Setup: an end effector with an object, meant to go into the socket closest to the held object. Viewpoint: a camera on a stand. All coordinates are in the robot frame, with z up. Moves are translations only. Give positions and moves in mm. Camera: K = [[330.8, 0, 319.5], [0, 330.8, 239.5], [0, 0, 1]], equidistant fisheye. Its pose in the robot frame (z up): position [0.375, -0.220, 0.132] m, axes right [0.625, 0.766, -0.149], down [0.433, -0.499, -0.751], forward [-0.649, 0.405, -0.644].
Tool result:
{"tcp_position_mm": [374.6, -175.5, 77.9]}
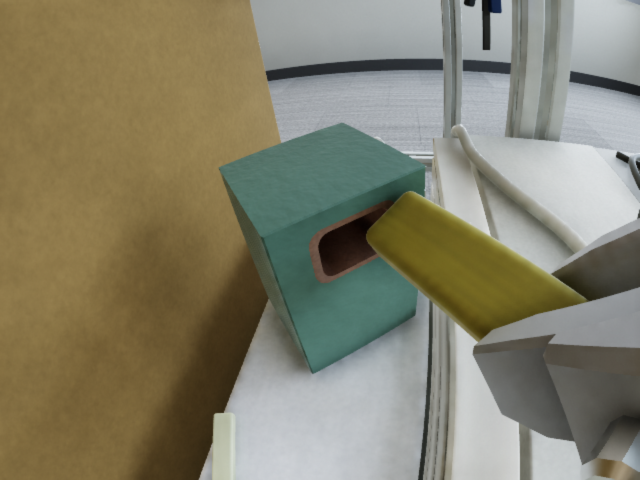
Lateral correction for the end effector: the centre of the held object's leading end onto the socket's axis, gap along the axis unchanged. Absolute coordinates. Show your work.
Now at [374.6, -175.5, 77.9]
Move by [-2.1, -10.6, -3.6]
x: 374.6 - 2.1 = 372.5
y: -175.5 - 10.6 = -186.1
z: 77.9 - 3.6 = 74.3
Final answer: [372.5, -186.1, 74.3]
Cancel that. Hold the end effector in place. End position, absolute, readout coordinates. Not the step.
[374.6, -175.5, 77.9]
